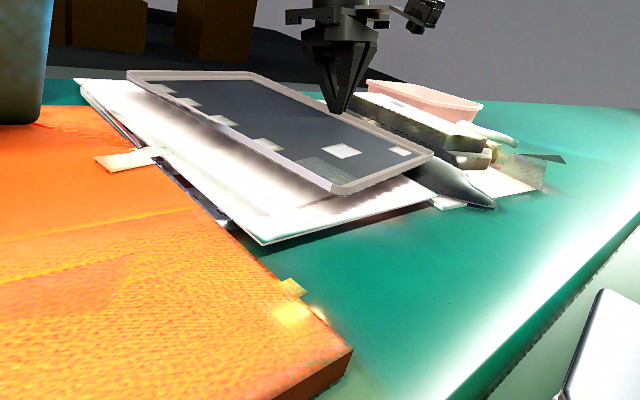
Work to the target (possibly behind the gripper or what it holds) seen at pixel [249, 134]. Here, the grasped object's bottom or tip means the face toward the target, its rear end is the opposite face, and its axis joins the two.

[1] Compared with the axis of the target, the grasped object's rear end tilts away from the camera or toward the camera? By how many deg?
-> Toward, 1°
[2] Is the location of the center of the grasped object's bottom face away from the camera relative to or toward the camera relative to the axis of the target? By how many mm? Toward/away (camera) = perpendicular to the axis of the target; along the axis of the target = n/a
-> Unclear from this view: somewhere between 6.0 mm away and 19.0 mm away. A closer look or another angle would help.
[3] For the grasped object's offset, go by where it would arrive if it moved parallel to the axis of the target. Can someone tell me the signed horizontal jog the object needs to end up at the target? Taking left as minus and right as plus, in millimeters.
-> -26.3 mm
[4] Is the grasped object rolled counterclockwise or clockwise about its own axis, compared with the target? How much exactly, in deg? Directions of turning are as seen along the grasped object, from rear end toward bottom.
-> Counterclockwise, 9°
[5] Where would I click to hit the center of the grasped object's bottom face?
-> (281, 120)
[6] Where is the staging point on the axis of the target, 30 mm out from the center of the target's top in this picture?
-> (255, 103)
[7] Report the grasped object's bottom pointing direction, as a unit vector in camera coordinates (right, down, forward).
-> [-0.24, 0.86, 0.44]
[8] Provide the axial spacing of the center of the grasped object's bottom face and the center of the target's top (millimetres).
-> 15.6 mm
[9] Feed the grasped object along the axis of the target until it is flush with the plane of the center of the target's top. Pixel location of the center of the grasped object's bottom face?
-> (277, 136)
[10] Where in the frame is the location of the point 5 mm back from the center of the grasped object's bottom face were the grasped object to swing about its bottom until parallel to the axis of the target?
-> (282, 115)
